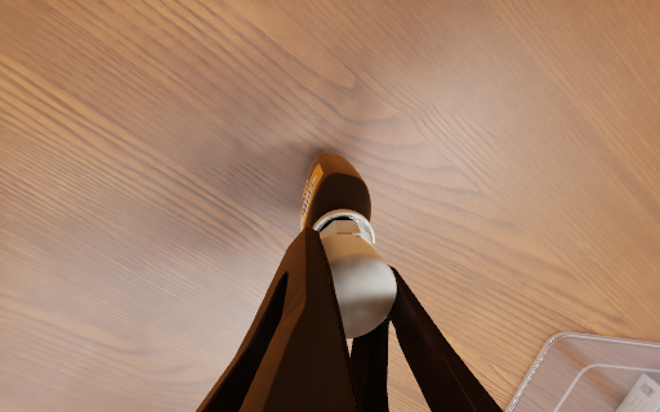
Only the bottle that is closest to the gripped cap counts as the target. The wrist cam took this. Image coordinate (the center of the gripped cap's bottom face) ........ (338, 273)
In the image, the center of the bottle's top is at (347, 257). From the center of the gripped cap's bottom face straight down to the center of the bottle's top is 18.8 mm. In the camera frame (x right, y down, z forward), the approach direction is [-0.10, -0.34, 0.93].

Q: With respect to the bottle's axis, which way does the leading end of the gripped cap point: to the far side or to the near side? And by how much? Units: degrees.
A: 2 deg to the far side
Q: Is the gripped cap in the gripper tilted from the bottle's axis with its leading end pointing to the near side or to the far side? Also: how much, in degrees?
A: 2 deg to the far side
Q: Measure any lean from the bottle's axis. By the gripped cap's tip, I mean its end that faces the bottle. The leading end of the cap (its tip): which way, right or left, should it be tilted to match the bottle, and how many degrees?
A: Right, 9°
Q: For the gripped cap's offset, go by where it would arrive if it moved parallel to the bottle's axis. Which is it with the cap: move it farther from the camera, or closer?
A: Move it farther from the camera, 6.1 mm.
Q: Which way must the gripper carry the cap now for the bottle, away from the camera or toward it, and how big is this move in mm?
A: Away from the camera, 6.1 mm.
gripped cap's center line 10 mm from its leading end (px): (347, 289)
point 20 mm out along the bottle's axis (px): (356, 286)
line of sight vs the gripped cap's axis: 32 deg
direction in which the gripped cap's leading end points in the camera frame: [-0.24, -0.26, 0.93]
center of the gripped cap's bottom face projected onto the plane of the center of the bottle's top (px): (332, 248)
